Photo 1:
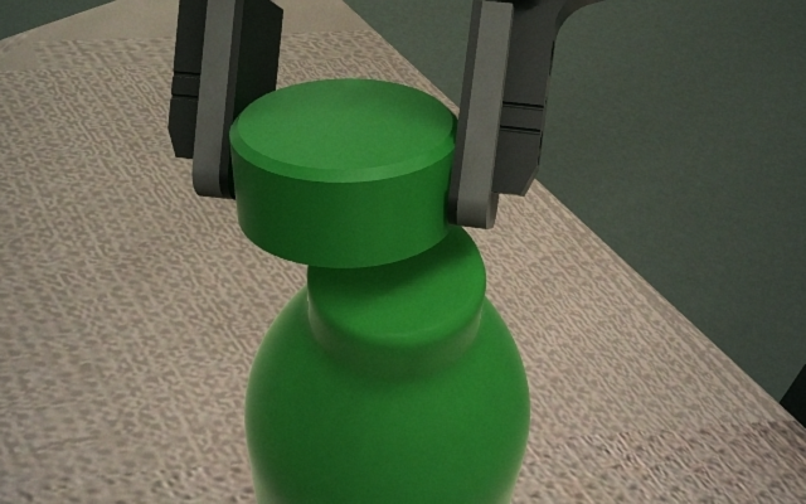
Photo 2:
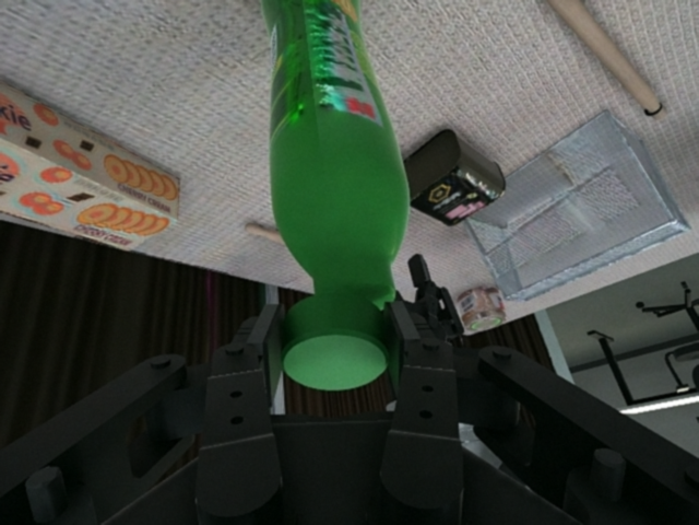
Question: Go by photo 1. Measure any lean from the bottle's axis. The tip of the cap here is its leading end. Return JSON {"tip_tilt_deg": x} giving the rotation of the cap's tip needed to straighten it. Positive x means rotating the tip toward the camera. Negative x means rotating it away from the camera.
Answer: {"tip_tilt_deg": -18}
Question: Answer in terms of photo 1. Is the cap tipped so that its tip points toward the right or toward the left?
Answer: Its tip points toward the right.
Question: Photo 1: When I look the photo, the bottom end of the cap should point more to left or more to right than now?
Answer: left
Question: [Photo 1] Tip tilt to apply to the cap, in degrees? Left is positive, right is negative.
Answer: +2°
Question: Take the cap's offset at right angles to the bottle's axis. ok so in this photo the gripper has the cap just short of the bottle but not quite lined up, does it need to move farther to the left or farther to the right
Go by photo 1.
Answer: farther to the right
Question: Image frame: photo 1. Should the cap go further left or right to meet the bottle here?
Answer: right
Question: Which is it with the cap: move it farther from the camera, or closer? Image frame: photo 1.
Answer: Move it closer to the camera, 5.2 mm.
